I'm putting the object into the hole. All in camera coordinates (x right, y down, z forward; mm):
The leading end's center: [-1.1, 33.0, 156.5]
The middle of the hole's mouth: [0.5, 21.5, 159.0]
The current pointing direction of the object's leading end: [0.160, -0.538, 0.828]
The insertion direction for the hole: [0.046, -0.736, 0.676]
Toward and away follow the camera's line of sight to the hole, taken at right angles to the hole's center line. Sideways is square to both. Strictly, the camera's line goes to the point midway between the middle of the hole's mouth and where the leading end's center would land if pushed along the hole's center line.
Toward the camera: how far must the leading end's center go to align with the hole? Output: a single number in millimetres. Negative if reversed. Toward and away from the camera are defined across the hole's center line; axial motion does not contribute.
6.0

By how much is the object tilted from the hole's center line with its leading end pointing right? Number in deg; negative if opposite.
7.1

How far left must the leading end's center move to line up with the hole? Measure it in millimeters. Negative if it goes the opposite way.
-1.0

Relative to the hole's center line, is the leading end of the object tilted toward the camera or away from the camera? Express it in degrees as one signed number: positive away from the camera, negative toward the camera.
14.1
